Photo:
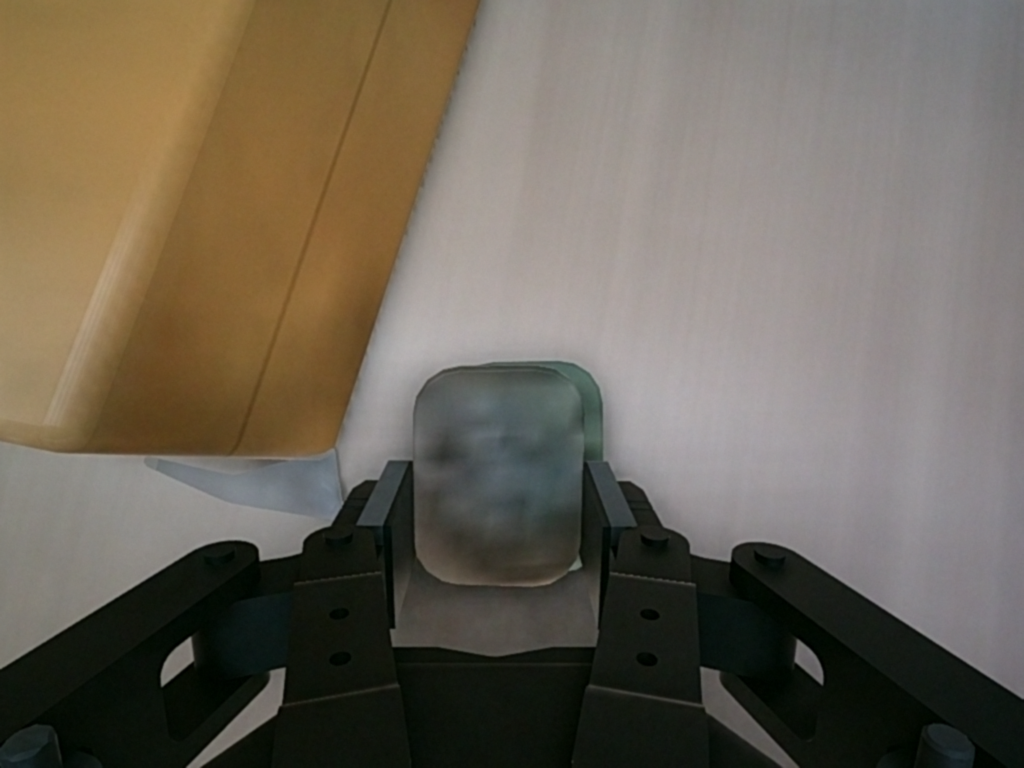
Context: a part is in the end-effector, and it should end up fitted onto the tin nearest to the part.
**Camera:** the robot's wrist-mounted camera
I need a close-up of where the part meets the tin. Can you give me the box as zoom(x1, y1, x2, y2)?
zoom(350, 230, 790, 670)
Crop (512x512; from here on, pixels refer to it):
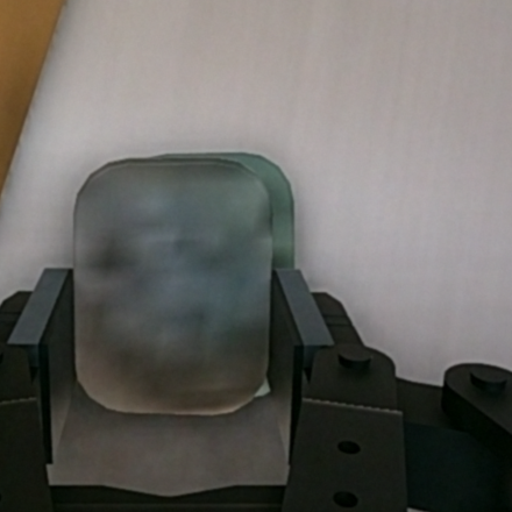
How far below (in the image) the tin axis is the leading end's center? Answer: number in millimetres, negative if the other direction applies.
2.6
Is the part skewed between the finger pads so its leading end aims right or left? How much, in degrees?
0 degrees
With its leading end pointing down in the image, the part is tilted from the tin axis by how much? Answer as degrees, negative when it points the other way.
-19
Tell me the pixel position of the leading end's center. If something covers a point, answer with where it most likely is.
x=171, y=285
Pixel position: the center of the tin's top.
x=205, y=272
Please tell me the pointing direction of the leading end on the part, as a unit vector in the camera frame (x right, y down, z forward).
[-0.01, -0.19, 0.98]
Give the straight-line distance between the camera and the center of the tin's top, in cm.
16.4 cm
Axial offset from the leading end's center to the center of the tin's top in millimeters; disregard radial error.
Unclear when looking along the axis: probably 0 to 18 mm. A side view would settle it.
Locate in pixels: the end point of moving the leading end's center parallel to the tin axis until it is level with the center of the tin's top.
x=171, y=284
